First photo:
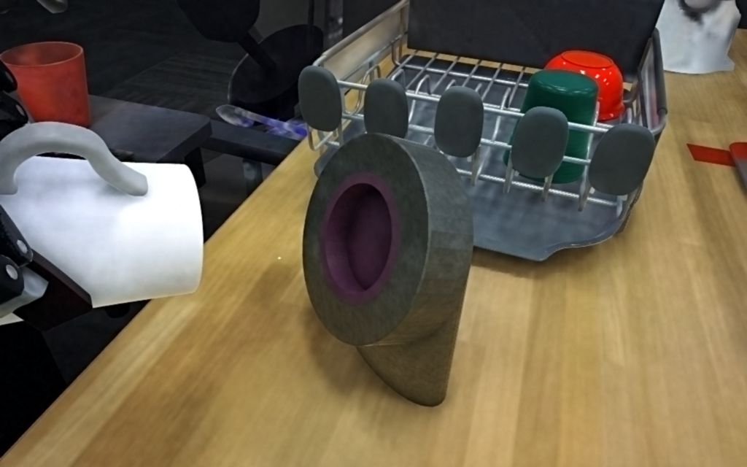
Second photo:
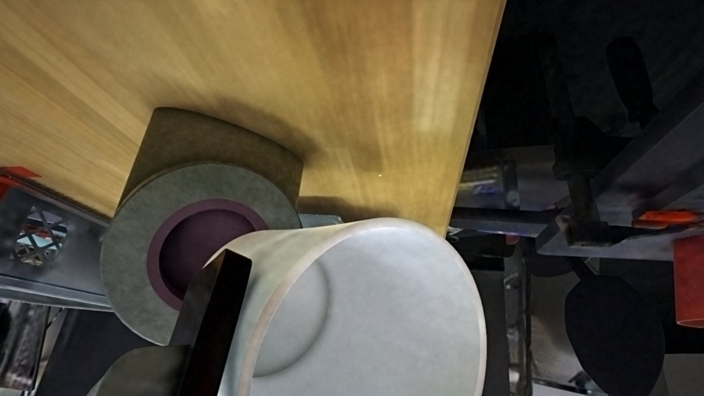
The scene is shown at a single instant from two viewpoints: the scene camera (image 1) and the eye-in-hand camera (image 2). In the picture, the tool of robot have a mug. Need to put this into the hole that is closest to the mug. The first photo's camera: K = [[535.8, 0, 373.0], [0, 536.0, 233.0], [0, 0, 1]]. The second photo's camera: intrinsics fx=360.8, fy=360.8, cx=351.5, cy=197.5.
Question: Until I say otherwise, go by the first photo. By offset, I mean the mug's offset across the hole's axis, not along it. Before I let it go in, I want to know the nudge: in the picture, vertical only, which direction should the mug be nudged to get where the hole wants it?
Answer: Up
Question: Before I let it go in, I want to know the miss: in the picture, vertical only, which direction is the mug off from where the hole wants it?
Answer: Down
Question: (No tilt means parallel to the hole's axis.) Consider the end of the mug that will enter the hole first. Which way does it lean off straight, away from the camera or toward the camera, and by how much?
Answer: Toward the camera, 6°
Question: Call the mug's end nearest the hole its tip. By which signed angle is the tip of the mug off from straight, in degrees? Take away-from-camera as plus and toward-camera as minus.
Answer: -6°
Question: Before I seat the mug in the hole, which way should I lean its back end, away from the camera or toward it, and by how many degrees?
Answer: Toward the camera, by 6 degrees.
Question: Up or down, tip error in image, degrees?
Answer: Up 9°
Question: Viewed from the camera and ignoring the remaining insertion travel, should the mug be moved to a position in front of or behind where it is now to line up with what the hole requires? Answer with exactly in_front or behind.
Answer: in_front
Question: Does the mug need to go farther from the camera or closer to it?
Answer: Closer to the camera, by 8.0 mm.
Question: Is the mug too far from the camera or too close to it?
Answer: Too far from the camera, by 8.0 mm.
